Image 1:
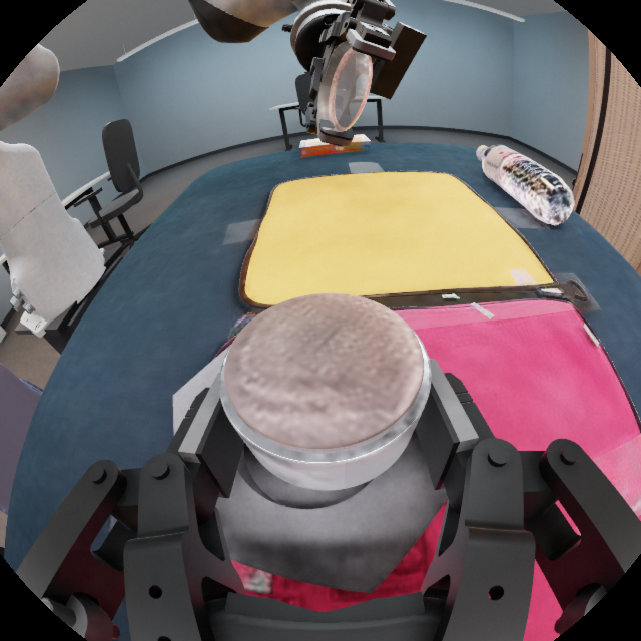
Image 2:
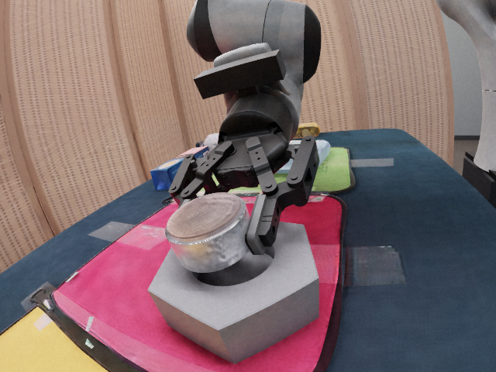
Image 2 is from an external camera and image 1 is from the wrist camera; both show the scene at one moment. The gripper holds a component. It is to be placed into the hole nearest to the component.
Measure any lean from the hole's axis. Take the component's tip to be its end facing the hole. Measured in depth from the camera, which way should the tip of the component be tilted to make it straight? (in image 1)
Away from the camera
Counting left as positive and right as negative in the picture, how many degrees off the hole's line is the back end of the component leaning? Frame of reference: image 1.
-5°
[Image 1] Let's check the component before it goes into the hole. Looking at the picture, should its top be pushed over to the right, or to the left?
Left
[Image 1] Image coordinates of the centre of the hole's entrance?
(306, 425)
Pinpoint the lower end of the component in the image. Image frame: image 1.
(328, 406)
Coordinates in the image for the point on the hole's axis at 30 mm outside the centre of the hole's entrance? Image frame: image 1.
(289, 388)
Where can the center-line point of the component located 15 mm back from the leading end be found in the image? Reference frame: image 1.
(325, 380)
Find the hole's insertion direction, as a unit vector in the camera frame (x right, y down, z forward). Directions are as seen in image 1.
[0.12, 0.67, 0.73]
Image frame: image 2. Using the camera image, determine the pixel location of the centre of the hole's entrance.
(231, 256)
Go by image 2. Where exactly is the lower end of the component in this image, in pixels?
(216, 244)
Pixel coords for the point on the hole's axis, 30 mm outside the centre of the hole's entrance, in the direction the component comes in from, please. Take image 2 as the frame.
(222, 221)
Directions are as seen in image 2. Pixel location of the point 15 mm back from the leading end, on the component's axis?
(208, 227)
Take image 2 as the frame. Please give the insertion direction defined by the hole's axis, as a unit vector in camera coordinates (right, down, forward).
[0.18, 0.93, 0.33]
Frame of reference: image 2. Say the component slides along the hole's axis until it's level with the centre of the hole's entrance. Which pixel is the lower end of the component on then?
(219, 256)
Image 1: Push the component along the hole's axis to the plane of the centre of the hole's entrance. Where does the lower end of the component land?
(331, 419)
